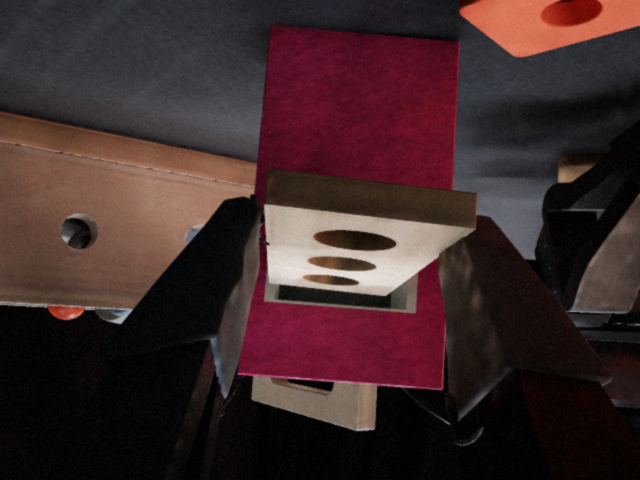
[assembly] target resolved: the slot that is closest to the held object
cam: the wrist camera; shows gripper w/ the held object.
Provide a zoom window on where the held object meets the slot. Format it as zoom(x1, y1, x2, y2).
zoom(150, 160, 450, 460)
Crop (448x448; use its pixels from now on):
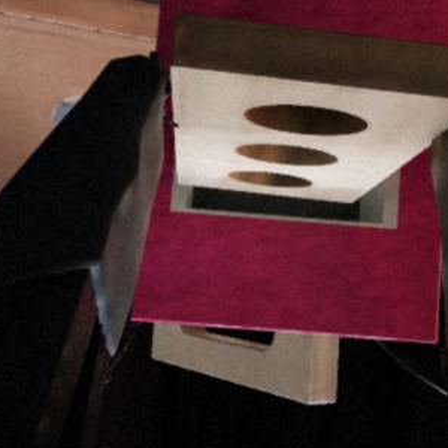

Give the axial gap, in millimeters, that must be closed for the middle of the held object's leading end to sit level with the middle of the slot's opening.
Unclear when looking along the axis: probably 0 to 14 mm. A look from the side would settle it.

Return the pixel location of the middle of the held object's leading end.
(266, 178)

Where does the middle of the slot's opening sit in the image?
(286, 188)

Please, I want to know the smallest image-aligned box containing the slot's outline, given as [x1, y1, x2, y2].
[185, 153, 385, 223]

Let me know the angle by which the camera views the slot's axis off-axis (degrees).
5°

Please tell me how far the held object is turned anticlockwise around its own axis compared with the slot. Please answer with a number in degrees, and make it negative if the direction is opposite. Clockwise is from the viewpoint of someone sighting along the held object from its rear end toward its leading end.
-2

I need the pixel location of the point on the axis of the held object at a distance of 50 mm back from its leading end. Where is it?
(304, 106)

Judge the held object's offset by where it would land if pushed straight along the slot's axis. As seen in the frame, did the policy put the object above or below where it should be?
Above

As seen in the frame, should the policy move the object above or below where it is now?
Below

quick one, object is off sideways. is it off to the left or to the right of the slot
to the left

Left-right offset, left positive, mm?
3.4 mm

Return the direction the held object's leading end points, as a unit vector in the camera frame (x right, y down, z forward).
[-0.07, 0.22, 0.97]

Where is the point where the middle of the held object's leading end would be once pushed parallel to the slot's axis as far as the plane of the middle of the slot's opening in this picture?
(265, 179)

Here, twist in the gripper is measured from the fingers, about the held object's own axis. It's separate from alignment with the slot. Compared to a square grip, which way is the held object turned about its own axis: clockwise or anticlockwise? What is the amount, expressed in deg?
Clockwise, 2°

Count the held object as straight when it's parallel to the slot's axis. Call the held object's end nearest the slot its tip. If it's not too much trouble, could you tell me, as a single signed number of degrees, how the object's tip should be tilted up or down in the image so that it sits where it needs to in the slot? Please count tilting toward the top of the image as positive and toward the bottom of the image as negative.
+5°

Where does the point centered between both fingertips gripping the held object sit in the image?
(306, 103)
